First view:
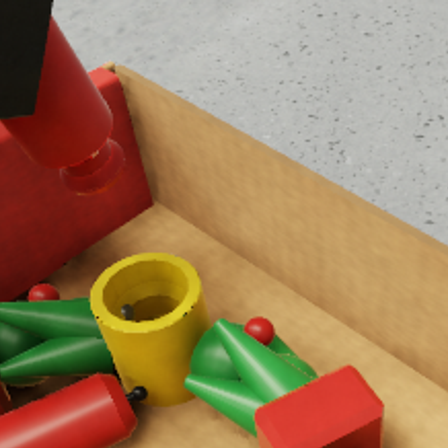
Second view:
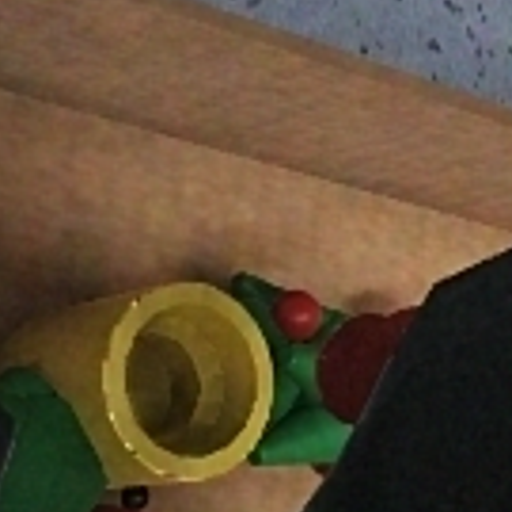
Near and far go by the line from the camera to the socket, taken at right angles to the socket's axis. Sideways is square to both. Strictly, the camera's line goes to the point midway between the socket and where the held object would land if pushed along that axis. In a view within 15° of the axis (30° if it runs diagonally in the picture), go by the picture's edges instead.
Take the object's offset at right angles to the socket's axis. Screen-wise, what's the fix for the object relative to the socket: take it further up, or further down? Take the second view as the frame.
Take it further up on the screen.
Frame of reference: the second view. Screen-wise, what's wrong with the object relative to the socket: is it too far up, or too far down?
It's too far down on the screen.
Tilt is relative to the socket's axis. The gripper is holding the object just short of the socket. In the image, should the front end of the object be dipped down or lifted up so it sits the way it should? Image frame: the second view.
down
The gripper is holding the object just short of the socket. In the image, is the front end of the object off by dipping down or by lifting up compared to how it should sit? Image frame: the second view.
up
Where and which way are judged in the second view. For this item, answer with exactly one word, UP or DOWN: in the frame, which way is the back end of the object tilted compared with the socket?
DOWN
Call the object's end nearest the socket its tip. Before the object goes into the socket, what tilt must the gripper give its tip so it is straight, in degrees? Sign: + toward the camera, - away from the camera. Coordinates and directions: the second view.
+5°
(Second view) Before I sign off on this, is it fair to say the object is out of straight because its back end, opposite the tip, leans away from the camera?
No
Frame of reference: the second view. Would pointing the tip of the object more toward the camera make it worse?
No
